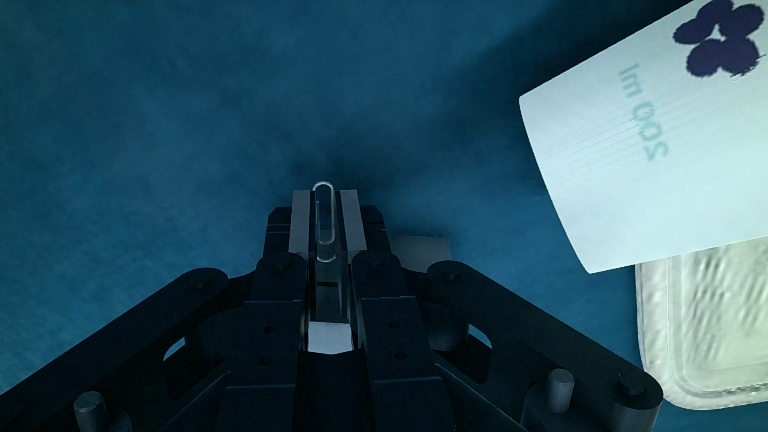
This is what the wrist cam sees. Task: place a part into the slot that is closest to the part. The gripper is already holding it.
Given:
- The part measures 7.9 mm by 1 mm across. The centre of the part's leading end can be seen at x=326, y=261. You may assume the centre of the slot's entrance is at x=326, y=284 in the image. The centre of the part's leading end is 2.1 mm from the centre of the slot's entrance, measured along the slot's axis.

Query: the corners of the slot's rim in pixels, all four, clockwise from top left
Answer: x=312, y=281, x=340, y=282, x=340, y=287, x=312, y=285

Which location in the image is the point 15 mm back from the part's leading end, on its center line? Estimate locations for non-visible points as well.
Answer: x=325, y=221

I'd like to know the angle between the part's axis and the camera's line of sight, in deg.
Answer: 59

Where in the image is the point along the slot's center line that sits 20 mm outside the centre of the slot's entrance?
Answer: x=327, y=236

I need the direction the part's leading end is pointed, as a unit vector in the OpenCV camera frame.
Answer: [-0.03, 0.89, 0.46]

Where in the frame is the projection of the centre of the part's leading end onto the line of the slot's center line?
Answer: x=326, y=279

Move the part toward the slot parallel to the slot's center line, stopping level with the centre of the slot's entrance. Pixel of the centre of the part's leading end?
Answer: x=326, y=266

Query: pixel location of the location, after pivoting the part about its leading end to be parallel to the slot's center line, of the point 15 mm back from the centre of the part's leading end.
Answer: x=326, y=226

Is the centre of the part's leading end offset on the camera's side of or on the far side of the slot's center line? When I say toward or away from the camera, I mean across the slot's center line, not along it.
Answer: Far side

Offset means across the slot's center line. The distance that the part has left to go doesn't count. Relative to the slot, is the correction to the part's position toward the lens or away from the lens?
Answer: Toward the lens

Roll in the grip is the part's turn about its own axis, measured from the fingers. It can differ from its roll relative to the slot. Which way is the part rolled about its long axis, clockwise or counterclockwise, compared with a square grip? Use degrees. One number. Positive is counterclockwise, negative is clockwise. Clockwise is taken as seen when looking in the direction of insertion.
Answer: 2

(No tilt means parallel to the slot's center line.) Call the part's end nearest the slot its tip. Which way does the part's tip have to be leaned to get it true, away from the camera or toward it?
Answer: Away

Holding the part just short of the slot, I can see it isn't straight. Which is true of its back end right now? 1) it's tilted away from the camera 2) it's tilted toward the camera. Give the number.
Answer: 1

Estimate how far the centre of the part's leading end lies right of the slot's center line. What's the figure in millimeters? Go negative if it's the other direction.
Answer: -0.3
